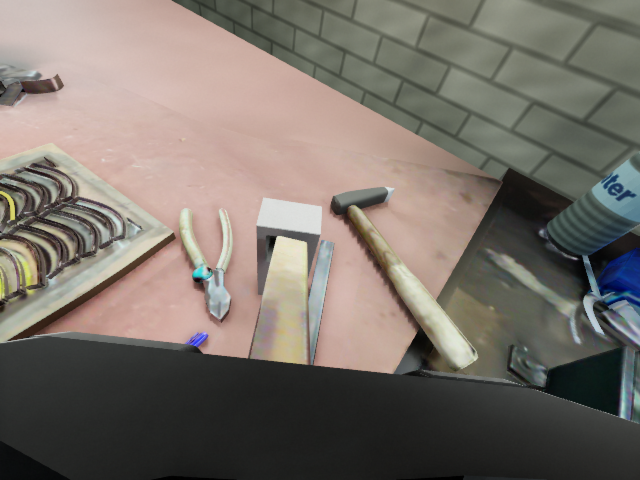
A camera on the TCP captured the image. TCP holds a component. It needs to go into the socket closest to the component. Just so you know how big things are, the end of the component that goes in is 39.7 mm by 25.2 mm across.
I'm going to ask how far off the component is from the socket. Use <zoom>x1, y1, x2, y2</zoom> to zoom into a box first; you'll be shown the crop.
<zoom>190, 180, 490, 480</zoom>
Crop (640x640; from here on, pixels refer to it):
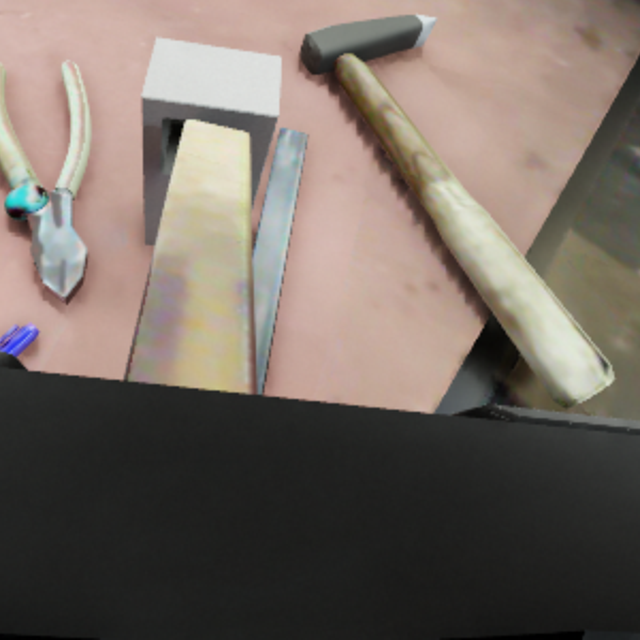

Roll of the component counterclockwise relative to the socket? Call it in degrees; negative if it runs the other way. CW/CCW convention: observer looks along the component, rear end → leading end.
-6

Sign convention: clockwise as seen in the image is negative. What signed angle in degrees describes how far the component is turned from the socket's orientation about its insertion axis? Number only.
-6

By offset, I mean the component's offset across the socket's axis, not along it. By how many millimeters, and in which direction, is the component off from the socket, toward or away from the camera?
16.9 mm toward the camera

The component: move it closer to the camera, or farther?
Farther

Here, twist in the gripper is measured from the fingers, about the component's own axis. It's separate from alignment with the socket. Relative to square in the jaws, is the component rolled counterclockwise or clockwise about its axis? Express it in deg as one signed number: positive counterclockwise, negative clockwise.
-3

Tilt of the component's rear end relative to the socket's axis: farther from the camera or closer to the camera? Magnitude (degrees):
29° closer
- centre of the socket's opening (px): (192, 151)
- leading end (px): (207, 169)
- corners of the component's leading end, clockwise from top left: (186, 116), (250, 131), (226, 217), (165, 205)
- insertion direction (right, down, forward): [0.04, -0.78, 0.62]
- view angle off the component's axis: 28°
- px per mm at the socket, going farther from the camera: 1.3
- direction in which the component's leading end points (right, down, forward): [-0.06, -0.40, 0.92]
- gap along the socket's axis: 19.4 mm
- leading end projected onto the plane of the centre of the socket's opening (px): (212, 130)
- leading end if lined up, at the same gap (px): (186, 189)
